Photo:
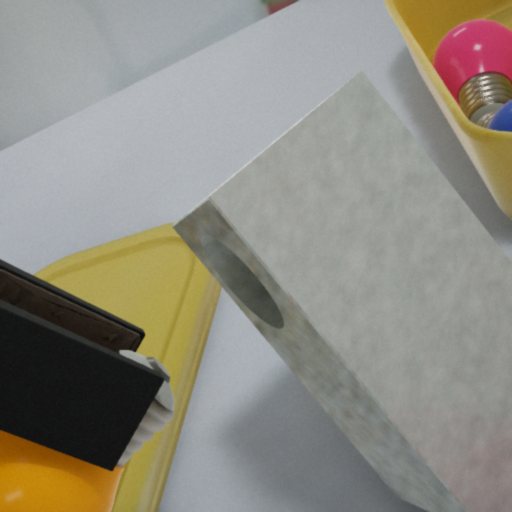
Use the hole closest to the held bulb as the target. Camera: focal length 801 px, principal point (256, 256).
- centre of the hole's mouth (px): (241, 282)
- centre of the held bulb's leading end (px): (163, 365)
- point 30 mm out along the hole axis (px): (159, 354)
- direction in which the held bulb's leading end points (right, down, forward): [0.74, -0.67, 0.05]
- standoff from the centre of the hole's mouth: 31 mm
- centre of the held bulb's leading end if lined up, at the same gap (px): (155, 357)
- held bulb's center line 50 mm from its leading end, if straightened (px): (9, 500)
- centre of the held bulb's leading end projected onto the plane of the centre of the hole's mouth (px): (250, 288)

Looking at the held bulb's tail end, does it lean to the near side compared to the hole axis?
no

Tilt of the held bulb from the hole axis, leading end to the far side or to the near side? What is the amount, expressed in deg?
near side, 13°

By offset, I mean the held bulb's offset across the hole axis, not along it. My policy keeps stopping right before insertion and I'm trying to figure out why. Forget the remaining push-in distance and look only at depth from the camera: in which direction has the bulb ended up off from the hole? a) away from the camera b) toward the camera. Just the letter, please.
b

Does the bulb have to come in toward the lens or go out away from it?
out
